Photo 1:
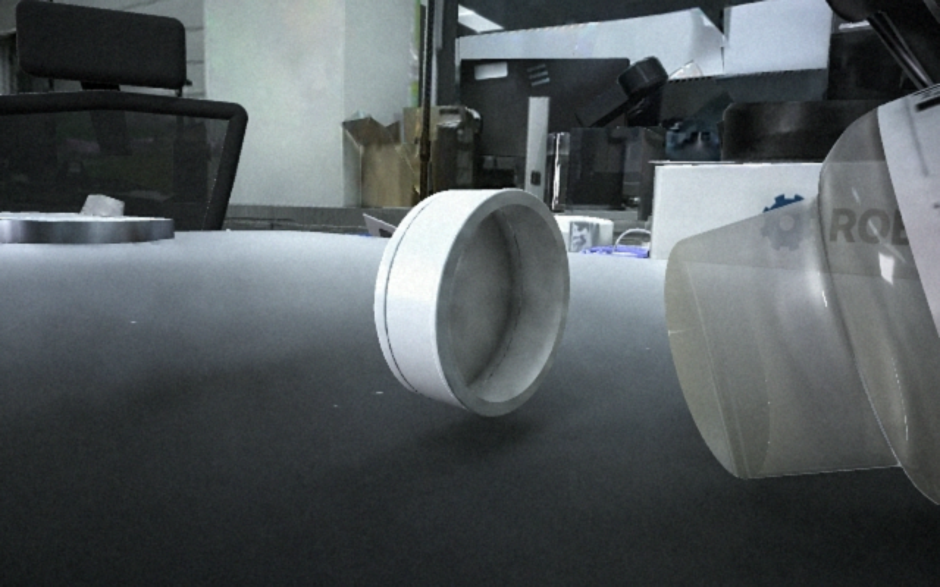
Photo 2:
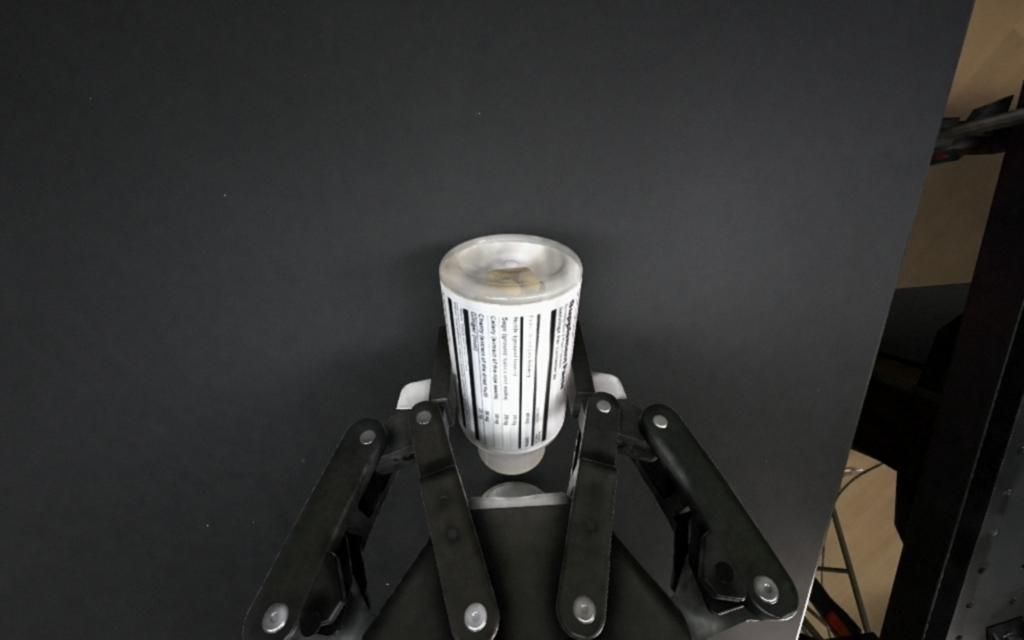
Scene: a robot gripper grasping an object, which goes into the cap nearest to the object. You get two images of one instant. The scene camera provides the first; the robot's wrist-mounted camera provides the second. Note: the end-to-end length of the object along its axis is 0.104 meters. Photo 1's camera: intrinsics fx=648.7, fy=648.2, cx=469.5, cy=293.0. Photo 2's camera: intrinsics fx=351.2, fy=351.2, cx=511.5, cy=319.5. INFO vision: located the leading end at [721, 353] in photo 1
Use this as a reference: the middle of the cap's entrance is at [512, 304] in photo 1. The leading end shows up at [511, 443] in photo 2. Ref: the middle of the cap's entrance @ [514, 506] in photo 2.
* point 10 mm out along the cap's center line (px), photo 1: [561, 310]
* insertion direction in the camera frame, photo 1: [-0.78, -0.10, 0.62]
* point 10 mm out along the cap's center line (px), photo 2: [514, 490]
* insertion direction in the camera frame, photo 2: [0.00, 0.97, 0.23]
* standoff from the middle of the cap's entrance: 35.9 mm
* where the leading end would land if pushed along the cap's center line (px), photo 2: [511, 502]
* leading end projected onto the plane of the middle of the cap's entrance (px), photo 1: [516, 321]
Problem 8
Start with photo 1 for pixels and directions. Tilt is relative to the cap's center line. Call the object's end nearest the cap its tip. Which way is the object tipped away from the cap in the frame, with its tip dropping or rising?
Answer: dropping
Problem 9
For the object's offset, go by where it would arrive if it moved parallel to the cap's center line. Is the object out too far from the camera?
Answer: Yes
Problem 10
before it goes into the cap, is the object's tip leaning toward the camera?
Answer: no
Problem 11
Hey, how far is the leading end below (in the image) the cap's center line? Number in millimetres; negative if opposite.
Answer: 2.9
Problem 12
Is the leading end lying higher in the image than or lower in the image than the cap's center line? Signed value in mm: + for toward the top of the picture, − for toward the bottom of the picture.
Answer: -2.9
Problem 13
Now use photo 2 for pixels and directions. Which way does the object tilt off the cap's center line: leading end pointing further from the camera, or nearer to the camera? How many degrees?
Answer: 21° further
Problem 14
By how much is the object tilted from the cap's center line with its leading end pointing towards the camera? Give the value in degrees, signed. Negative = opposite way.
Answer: -21
